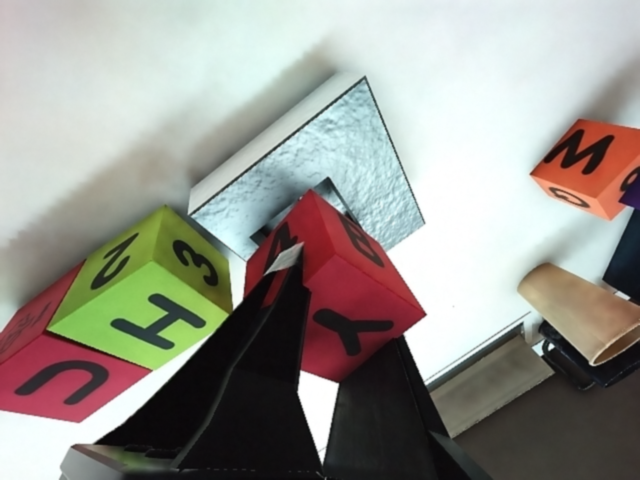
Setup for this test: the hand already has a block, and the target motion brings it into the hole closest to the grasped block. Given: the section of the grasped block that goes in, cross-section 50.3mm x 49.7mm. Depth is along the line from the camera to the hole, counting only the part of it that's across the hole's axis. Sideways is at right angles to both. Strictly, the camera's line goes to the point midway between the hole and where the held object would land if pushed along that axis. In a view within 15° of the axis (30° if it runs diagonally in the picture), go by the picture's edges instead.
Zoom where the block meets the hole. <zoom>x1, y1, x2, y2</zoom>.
<zoom>120, 90, 390, 360</zoom>
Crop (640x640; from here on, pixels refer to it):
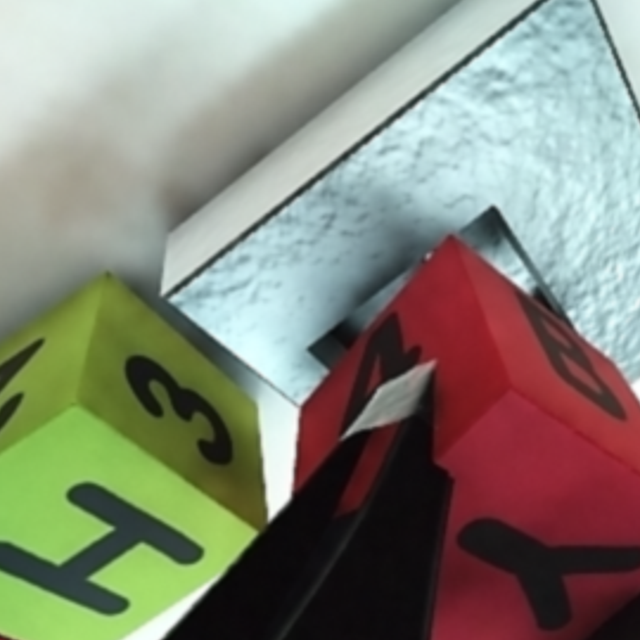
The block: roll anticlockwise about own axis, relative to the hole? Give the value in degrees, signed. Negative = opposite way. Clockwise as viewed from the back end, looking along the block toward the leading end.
15
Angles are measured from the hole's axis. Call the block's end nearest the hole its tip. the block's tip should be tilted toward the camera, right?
yes
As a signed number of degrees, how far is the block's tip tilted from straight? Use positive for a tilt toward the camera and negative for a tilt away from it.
-6°
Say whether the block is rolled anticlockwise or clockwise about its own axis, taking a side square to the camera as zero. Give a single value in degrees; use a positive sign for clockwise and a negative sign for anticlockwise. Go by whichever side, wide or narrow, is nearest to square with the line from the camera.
-35
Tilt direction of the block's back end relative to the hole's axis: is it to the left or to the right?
left
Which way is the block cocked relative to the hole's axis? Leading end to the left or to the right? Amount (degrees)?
right, 7°
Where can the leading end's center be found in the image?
(461, 383)
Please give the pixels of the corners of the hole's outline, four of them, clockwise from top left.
(304, 348), (494, 203), (590, 351), (434, 465)
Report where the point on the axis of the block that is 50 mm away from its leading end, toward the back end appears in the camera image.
(514, 567)
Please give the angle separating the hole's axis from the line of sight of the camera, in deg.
38°
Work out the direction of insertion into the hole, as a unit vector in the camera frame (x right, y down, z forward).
[-0.32, -0.54, 0.77]
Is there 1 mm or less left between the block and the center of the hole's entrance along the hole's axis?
no
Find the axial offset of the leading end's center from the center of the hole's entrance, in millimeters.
11.9 mm
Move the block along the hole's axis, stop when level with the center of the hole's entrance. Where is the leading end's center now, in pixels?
(445, 353)
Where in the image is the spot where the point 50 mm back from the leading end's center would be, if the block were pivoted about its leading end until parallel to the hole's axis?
(558, 565)
